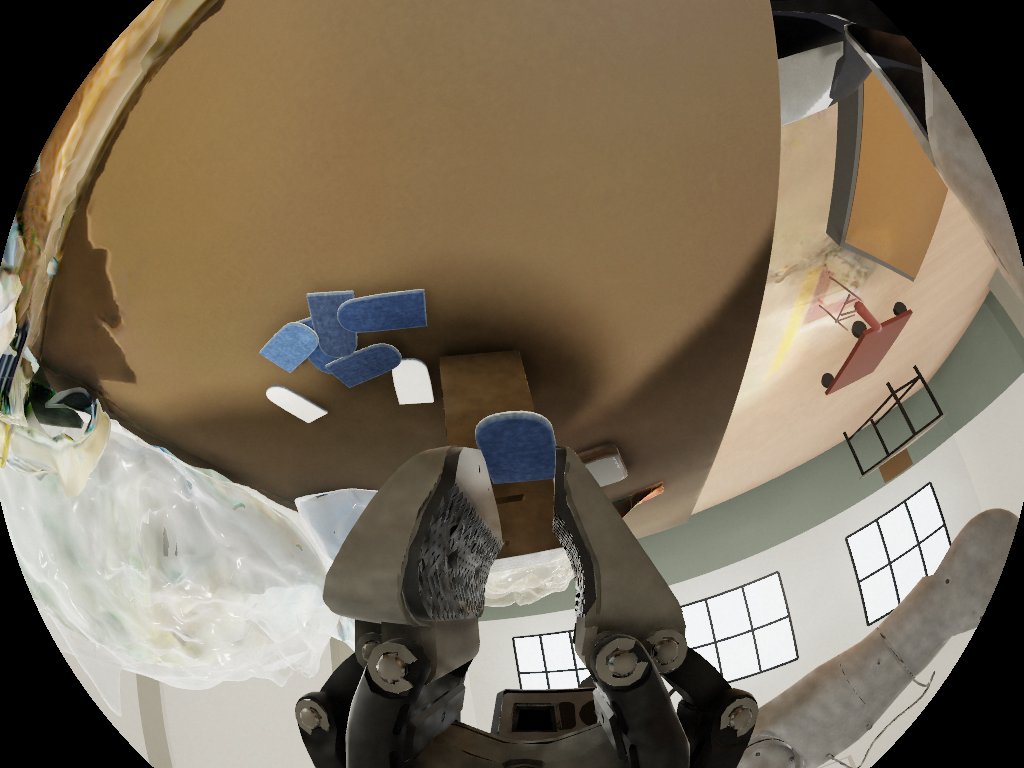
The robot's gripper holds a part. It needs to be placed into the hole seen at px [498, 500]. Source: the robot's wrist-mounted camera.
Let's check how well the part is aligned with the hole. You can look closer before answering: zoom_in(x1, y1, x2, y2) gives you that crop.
zoom_in(400, 390, 600, 590)
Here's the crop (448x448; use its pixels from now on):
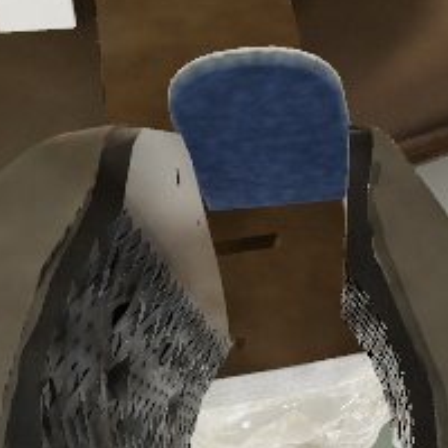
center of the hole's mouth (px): (220, 248)
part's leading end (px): (281, 199)
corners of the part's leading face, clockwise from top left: (209, 198), (354, 185), (356, 198), (209, 211)
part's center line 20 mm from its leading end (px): (264, 134)
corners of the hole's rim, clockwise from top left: (159, 249), (278, 232), (281, 246), (161, 263)
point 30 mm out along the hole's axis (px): (234, 179)
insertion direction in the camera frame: [-0.09, 0.59, 0.80]
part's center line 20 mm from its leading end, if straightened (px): (304, 133)
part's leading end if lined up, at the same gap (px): (234, 180)
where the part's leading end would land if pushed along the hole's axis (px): (259, 263)

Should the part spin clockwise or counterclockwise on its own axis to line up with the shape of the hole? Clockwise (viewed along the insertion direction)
counterclockwise

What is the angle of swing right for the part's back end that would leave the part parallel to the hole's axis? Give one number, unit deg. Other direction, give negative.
12

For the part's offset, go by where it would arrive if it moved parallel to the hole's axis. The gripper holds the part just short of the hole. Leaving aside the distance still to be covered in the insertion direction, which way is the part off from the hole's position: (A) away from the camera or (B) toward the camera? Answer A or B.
B

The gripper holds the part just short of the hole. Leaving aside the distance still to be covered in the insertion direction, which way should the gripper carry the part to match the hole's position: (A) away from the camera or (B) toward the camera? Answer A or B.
A

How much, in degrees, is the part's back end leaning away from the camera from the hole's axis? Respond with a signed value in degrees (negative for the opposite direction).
-3

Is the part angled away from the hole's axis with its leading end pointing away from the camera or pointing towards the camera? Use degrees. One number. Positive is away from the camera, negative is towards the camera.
3

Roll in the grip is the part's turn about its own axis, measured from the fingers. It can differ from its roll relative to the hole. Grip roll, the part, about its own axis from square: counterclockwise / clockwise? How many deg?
counterclockwise, 2°
